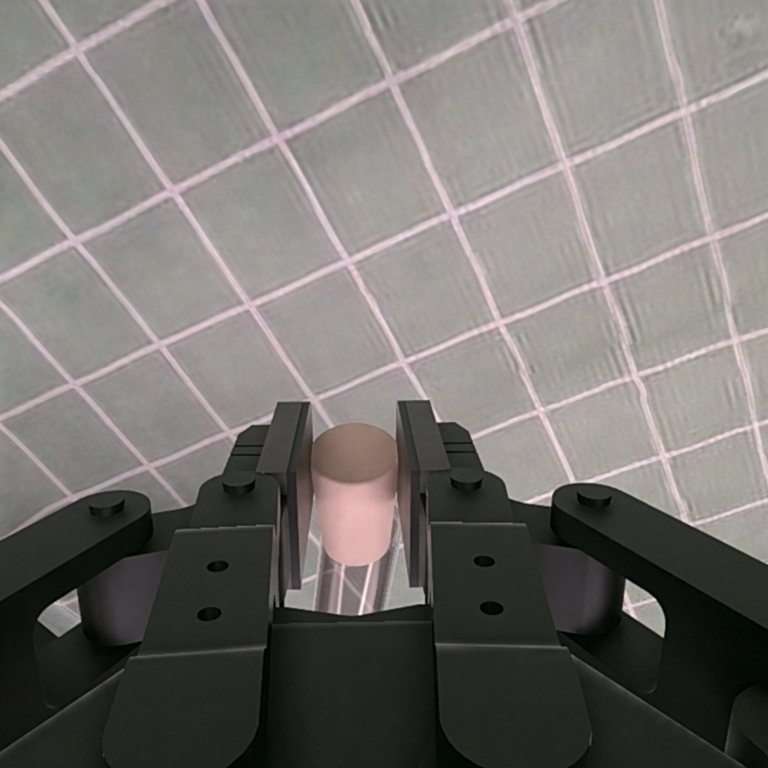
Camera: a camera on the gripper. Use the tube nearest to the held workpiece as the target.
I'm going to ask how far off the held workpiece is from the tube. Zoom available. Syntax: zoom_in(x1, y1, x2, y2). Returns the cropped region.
zoom_in(220, 420, 440, 640)
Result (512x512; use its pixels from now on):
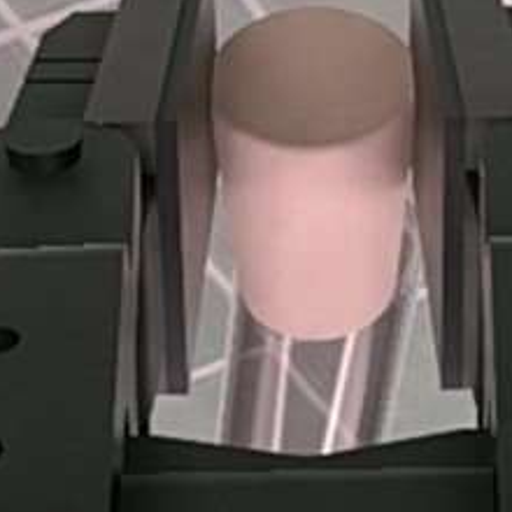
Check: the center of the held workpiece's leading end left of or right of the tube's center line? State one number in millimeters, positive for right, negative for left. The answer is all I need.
-0.9
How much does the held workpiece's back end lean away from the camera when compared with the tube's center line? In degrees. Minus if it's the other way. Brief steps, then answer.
If it were straight, the held workpiece would be seen about 41° from end-on
It's seen about 40° from end-on
Its back end leans 41 - 40 = 1° towards the camera, so its leading end points away from the camera
Answer: -1
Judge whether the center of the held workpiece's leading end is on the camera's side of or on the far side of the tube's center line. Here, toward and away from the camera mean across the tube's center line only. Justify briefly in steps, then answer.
Leading end at [317, 280], tube at [334, 229]
Gap along the axis ≈ 1.2 mm
Pushed straight in, it lands at [316, 288]
Its miss has a component of 60.5 px towards the camera
Scale that way ≈ 7.55 px/mm
Offset = 60.5 / 7.55 = 8.0 mm
Answer: camera's side
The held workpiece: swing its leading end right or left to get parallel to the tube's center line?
left
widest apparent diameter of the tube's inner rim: 168 px
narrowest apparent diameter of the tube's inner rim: 124 px
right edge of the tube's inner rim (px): [417, 242]
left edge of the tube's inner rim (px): [250, 216]
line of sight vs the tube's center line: 43°
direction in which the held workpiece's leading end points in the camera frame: [-0.01, 0.78, 0.62]
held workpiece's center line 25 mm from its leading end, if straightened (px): [346, 95]
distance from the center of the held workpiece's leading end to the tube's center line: 8.1 mm
